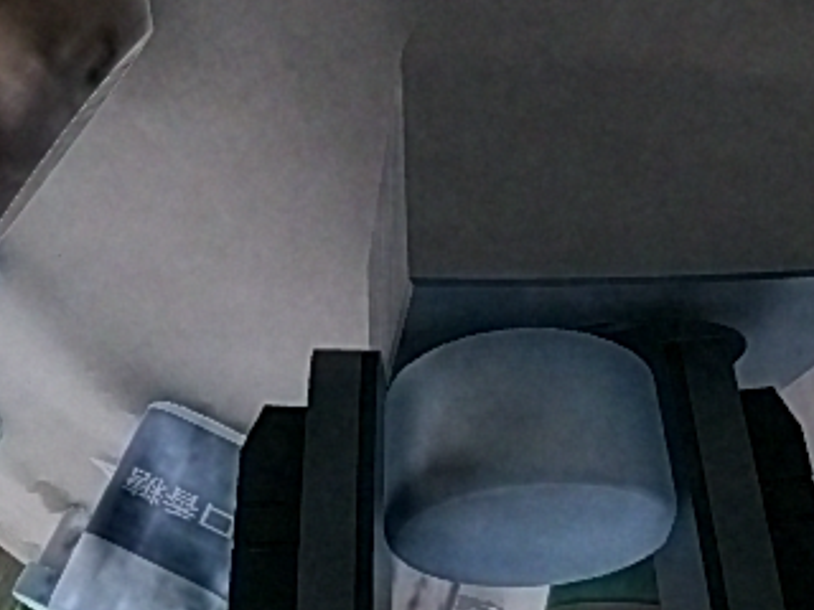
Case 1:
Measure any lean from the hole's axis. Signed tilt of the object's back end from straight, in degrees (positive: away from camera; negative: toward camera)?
-15°
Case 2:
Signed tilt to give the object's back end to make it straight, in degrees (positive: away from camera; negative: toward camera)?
+15°
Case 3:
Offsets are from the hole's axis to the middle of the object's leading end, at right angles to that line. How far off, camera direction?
7.0 mm too close to the camera.
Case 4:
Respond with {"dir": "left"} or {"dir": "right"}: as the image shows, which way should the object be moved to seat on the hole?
{"dir": "right"}
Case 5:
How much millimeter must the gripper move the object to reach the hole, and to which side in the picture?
9.8 mm to the right
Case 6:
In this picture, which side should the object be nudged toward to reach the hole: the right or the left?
It should be nudged toward the right.
